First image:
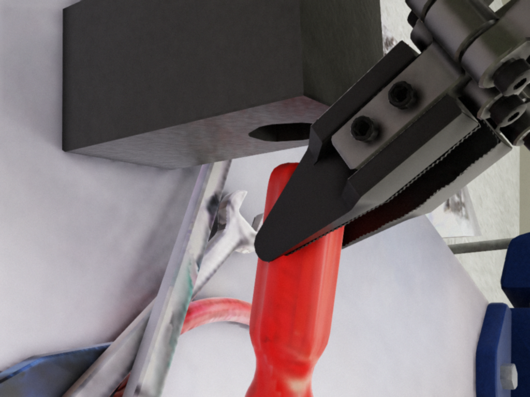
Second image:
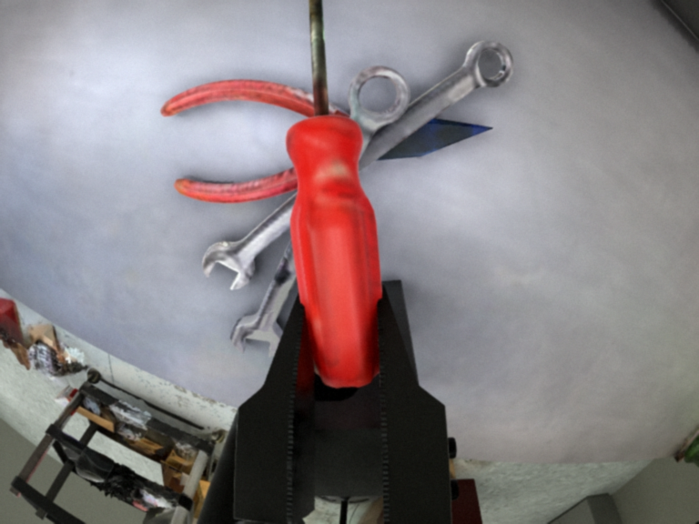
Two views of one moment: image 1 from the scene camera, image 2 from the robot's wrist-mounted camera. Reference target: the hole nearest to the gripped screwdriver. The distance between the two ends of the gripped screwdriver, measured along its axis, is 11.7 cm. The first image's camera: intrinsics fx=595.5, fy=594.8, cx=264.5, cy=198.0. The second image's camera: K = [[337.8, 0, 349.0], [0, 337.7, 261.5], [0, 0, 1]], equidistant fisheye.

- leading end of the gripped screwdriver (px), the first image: x=311, y=164
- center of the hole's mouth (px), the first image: x=287, y=132
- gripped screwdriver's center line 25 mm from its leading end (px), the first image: x=297, y=260
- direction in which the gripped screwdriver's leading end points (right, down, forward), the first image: [0.14, -0.99, 0.00]
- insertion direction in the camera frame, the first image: [-0.04, -0.99, 0.13]
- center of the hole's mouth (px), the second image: x=332, y=377
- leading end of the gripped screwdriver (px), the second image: x=350, y=376
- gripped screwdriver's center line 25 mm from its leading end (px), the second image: x=340, y=292
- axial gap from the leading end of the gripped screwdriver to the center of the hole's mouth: 11.9 mm
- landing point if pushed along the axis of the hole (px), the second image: x=354, y=402
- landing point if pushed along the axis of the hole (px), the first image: x=309, y=120

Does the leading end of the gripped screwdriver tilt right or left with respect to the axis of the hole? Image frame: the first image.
right

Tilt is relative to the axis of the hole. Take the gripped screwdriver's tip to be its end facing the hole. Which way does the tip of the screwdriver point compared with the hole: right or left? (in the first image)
Right

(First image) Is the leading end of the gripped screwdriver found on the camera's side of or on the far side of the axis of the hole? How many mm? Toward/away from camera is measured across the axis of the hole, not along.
12.6 mm to the camera's side

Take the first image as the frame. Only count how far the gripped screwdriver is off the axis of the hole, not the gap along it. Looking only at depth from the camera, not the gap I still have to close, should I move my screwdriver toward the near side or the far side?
Toward the far side.

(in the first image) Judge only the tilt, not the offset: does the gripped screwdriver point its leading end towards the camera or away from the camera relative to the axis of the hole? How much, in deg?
6° towards

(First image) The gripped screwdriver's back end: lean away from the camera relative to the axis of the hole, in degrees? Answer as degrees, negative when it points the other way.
6

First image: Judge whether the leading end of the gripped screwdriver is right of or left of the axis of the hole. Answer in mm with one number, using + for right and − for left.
6.0

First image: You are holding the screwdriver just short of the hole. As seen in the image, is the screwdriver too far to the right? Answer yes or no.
Yes
